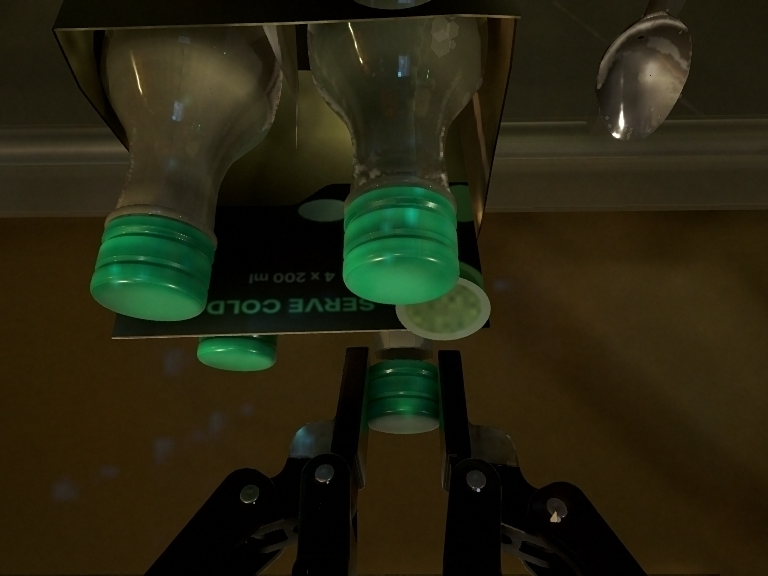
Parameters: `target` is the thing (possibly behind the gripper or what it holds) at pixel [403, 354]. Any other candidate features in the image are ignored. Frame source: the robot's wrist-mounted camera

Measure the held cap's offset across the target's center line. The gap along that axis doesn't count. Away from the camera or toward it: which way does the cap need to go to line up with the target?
toward
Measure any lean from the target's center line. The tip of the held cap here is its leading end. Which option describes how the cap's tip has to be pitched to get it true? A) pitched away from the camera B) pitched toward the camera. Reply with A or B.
B
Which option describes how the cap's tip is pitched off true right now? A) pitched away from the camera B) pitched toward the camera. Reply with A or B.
A
